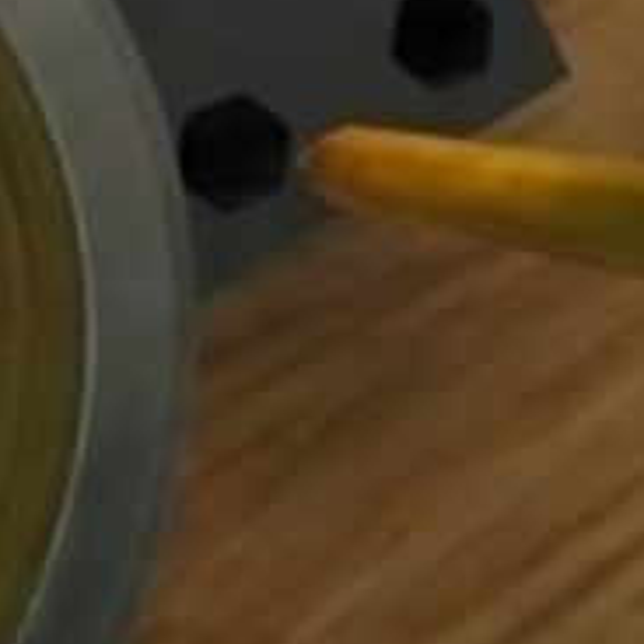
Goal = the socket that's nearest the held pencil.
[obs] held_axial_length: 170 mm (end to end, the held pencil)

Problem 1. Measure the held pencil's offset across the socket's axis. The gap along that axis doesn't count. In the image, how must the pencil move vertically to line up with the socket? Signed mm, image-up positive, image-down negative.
+0.9 mm
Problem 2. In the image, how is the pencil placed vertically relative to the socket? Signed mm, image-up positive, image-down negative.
-0.9 mm
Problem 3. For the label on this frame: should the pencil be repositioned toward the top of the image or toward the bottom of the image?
Top
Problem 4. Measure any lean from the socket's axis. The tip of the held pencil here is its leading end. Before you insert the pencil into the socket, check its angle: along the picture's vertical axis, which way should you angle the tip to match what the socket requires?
Down
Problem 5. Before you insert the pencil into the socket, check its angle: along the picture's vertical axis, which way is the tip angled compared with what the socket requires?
Up
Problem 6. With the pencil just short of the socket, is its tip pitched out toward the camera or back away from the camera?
Back away from the camera
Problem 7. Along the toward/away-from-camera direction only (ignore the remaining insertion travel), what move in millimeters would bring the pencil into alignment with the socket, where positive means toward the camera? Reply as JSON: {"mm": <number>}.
{"mm": -3.3}
